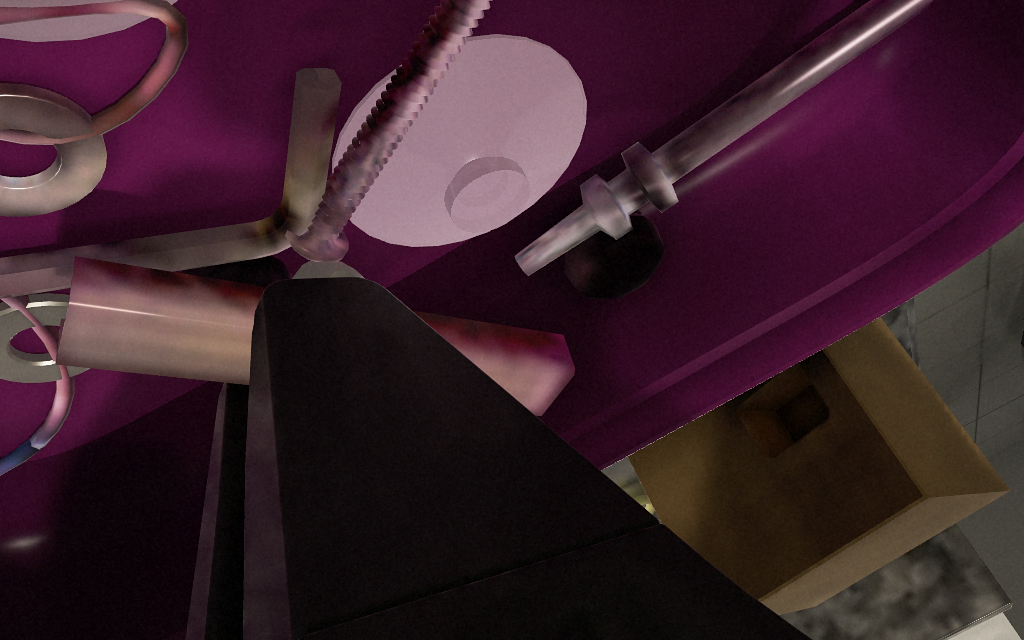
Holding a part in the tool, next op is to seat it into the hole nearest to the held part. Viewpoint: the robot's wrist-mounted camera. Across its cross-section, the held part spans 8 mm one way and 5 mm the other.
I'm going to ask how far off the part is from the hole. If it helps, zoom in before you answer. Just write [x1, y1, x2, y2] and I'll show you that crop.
[440, 110, 970, 640]
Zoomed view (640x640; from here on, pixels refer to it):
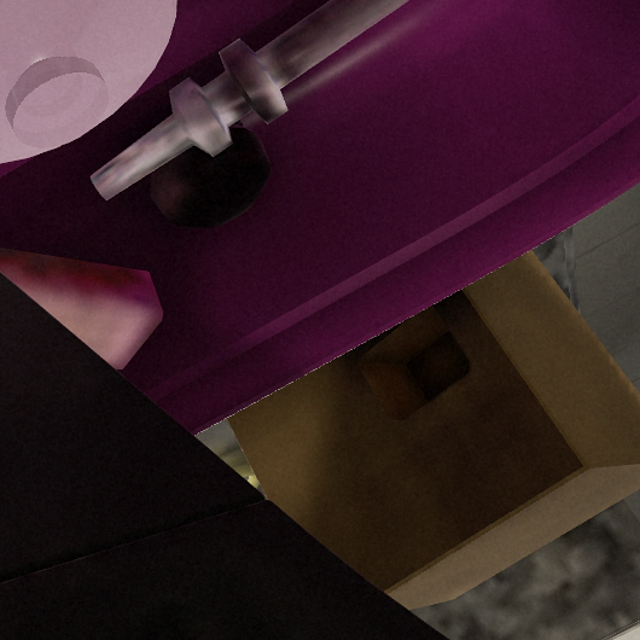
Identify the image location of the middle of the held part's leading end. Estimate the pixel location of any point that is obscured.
[134, 322]
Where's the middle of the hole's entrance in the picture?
[412, 364]
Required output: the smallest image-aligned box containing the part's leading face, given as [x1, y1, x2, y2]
[105, 271, 165, 373]
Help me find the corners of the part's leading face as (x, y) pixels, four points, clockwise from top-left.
[148, 271], [165, 316], [119, 373], [105, 328]
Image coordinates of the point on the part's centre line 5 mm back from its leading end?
[84, 316]
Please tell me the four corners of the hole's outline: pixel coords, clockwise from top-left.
[355, 361], [430, 301], [474, 368], [394, 426]
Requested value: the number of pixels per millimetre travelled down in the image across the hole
8.3
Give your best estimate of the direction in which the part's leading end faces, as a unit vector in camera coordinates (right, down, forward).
[0.86, 0.14, 0.49]
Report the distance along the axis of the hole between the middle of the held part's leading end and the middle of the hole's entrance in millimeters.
50.9 mm
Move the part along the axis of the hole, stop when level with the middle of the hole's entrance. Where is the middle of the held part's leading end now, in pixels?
[431, 347]
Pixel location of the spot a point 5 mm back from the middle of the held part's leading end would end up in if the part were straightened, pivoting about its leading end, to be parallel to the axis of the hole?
[92, 319]
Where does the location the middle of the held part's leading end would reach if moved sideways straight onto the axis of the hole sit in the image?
[113, 347]
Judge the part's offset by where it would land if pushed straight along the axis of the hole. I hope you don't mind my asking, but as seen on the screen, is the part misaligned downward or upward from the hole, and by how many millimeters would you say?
Upward, 2.2 mm
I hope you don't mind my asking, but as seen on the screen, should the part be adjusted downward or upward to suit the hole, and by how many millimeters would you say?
Downward, 2.2 mm
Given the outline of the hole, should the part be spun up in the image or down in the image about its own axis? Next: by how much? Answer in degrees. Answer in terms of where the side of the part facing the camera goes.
0.9 degrees down
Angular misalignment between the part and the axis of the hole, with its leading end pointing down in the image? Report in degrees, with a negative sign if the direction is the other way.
+2.6
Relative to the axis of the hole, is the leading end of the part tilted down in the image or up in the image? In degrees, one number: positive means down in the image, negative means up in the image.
+2.6
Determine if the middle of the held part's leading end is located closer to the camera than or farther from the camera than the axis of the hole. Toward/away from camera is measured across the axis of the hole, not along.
closer
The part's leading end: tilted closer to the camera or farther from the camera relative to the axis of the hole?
closer
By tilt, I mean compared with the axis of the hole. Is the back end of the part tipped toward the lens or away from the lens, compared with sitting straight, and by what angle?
Away from the lens, 13.6°
